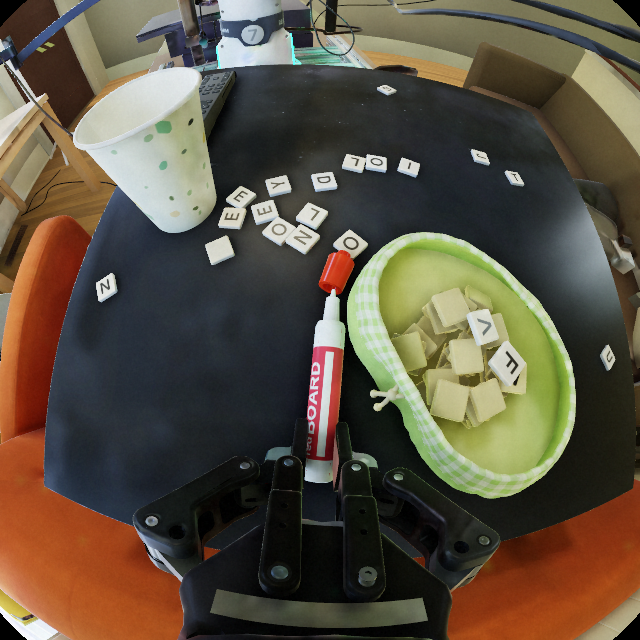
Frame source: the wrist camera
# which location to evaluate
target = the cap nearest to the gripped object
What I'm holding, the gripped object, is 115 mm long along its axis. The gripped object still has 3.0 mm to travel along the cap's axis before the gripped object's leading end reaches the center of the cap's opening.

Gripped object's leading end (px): (333, 289)
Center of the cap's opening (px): (330, 288)
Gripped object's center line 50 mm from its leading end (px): (326, 369)
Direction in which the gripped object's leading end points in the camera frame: [0.09, -0.95, 0.29]
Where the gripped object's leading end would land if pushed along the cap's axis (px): (335, 285)
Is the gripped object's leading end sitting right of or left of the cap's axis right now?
Right
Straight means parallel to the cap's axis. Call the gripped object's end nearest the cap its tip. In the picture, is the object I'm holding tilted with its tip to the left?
Yes
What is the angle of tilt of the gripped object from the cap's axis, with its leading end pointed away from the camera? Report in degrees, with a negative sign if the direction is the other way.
0
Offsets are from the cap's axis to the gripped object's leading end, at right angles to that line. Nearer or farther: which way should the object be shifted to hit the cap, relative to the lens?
Farther
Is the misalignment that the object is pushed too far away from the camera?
No
